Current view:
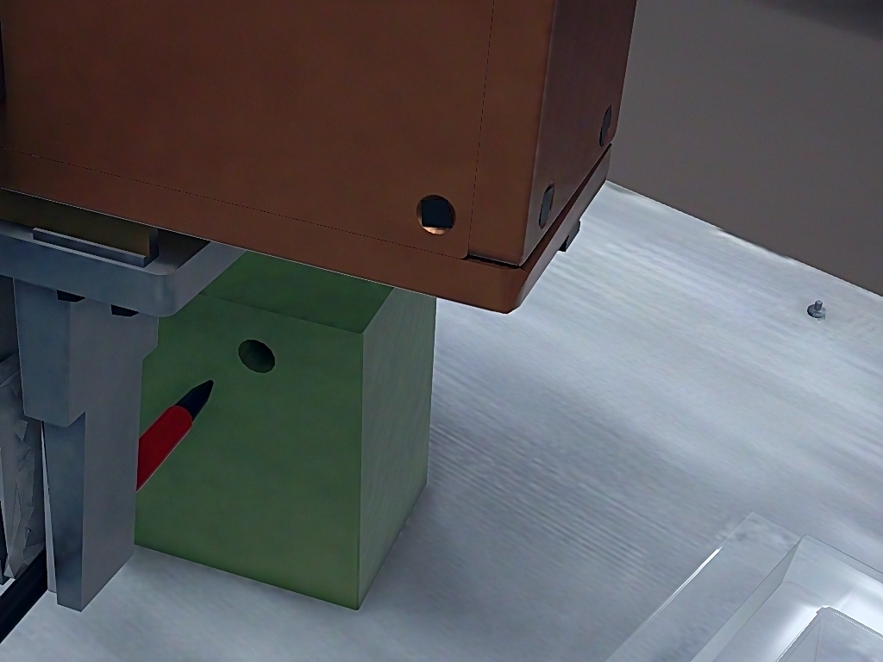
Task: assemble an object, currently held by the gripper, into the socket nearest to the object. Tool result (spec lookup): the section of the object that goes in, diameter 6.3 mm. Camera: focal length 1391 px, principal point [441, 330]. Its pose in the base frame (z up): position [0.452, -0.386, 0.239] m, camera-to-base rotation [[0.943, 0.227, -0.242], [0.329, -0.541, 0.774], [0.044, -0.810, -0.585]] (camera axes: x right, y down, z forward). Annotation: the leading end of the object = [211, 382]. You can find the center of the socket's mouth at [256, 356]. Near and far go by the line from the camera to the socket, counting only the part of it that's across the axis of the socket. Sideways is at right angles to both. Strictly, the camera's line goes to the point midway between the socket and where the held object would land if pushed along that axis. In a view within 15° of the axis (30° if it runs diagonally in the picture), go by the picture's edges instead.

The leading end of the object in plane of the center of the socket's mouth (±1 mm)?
no
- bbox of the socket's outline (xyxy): [238, 339, 274, 372]
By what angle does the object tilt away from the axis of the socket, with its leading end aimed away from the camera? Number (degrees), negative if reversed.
0.8
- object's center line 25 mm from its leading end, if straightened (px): [148, 460]
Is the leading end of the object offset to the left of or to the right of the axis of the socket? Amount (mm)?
3.9 mm left
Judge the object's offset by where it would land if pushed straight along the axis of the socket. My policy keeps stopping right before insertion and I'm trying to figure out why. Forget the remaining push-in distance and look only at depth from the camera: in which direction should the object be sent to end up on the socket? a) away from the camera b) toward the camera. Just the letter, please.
a
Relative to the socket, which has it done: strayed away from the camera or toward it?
toward
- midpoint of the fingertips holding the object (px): [57, 561]
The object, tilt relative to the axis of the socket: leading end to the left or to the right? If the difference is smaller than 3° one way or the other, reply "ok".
ok
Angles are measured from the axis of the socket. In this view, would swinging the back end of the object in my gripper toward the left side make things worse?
Yes
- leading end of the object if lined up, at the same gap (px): [225, 396]
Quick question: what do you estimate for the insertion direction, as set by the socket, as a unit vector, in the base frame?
[0.00, 1.00, 0.00]
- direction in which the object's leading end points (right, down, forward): [0.35, -0.51, 0.79]
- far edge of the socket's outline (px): [247, 367]
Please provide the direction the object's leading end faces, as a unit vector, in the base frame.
[0.02, 1.00, -0.03]
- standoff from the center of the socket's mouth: 14.3 mm
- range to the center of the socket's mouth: 28.7 cm
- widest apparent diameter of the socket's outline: 40 px
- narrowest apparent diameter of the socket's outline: 29 px
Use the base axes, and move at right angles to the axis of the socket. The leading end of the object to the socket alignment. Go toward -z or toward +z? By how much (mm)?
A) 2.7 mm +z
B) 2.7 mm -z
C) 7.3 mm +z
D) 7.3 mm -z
B
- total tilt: 2.2°
